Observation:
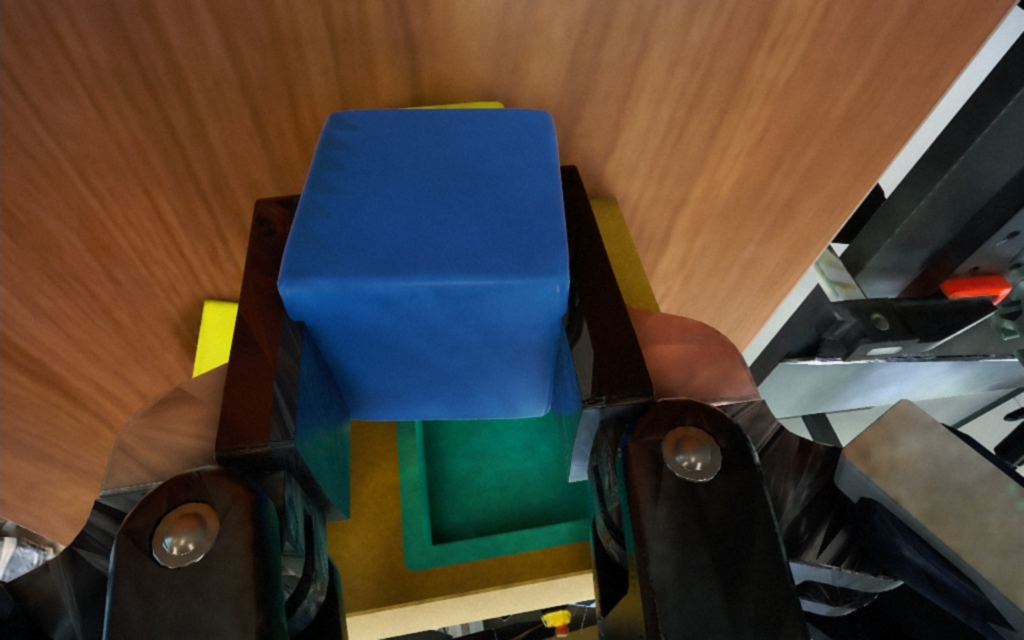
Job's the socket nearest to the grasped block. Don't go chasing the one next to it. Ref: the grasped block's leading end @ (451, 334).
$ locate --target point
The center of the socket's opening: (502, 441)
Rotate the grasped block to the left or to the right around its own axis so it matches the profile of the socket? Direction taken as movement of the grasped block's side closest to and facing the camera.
right

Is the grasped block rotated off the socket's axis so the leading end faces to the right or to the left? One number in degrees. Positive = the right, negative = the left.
0

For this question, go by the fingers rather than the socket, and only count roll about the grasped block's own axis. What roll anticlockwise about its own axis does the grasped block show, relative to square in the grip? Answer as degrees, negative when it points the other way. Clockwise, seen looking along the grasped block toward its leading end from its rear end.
-8

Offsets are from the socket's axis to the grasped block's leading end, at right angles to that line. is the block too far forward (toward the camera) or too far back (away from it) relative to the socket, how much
too far back, 4.3 mm

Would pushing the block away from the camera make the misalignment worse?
Yes

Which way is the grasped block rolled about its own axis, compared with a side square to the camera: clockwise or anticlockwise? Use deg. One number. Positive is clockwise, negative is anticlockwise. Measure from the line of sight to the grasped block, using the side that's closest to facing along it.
9

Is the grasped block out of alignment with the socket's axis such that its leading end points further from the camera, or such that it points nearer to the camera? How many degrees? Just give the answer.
nearer, 2°

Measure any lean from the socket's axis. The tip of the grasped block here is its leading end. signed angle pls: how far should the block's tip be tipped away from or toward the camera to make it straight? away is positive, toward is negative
+2°

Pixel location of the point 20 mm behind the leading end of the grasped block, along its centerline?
(438, 245)

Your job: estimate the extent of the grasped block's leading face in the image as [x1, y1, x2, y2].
[340, 260, 551, 425]

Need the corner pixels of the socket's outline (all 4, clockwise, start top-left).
(411, 378), (566, 356), (607, 515), (424, 546)

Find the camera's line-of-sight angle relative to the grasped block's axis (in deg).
35°

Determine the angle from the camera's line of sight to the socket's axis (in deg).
23°

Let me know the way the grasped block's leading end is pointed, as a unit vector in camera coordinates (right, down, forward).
[0.00, 0.59, 0.81]

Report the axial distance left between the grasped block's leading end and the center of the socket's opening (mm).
34.6 mm

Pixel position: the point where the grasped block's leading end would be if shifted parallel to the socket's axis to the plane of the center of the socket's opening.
(465, 425)
